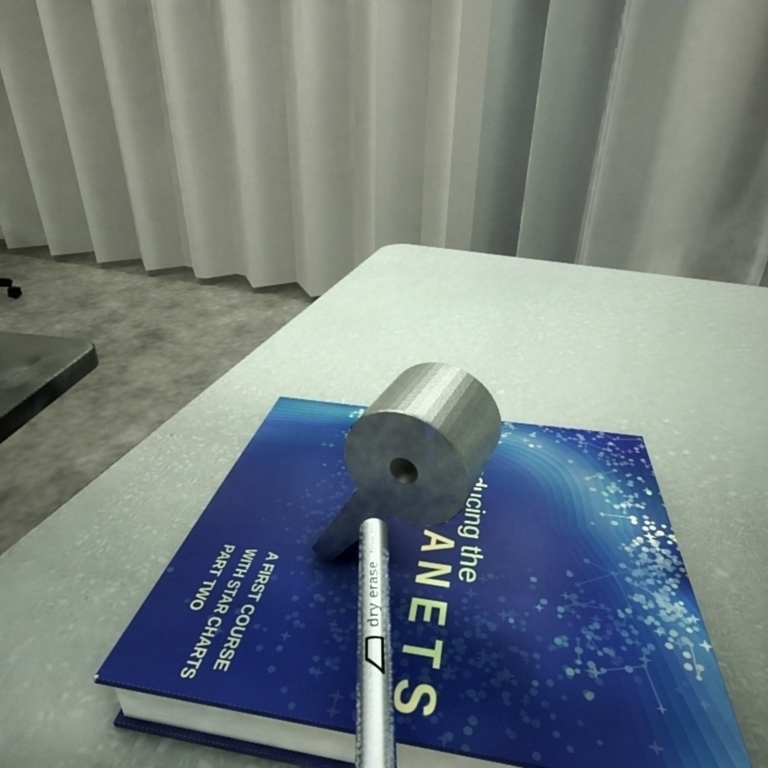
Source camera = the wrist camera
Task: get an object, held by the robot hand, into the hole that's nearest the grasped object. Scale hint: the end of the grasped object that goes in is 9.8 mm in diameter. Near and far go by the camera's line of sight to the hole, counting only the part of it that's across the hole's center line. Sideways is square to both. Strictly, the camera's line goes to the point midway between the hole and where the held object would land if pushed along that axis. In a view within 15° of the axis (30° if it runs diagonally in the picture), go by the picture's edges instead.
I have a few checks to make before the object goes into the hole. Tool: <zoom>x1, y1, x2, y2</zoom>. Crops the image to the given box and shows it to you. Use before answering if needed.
<zoom>240, 450, 440, 650</zoom>
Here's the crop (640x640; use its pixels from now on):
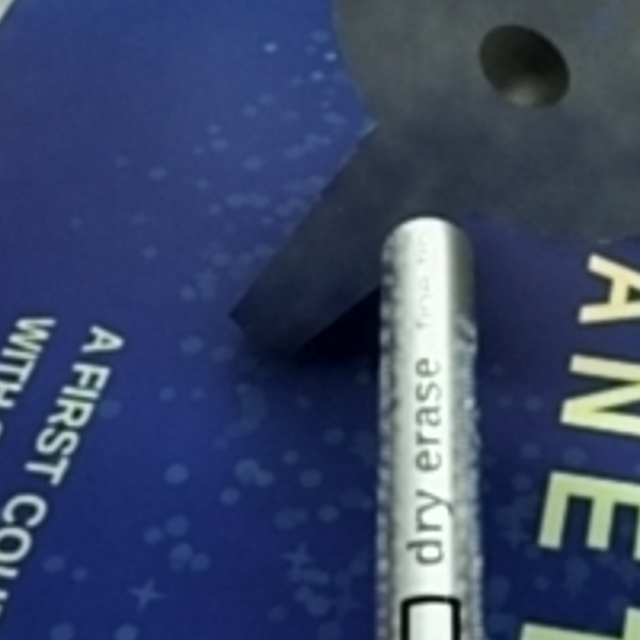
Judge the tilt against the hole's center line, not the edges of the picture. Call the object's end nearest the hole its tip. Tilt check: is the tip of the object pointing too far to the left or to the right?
left
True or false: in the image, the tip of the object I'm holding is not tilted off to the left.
False
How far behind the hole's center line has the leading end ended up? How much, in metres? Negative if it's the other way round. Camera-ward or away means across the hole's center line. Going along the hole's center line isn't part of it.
0.004
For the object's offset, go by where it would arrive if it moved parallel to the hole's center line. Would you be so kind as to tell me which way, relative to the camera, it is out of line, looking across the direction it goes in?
Away from the camera
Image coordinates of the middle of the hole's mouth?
[523, 66]
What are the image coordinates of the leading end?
[427, 248]
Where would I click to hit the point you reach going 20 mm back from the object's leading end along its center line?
[429, 391]
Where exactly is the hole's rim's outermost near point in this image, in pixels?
[544, 36]
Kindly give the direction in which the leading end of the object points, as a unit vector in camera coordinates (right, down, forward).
[-0.02, -0.50, 0.87]
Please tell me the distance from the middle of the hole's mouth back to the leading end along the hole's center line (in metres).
0.027 m
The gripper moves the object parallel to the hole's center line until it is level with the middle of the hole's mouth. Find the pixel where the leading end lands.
[530, 102]
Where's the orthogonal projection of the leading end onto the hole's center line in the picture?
[419, 210]
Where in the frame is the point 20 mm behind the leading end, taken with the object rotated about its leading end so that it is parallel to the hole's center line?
[338, 375]
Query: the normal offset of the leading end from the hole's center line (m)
0.005 m
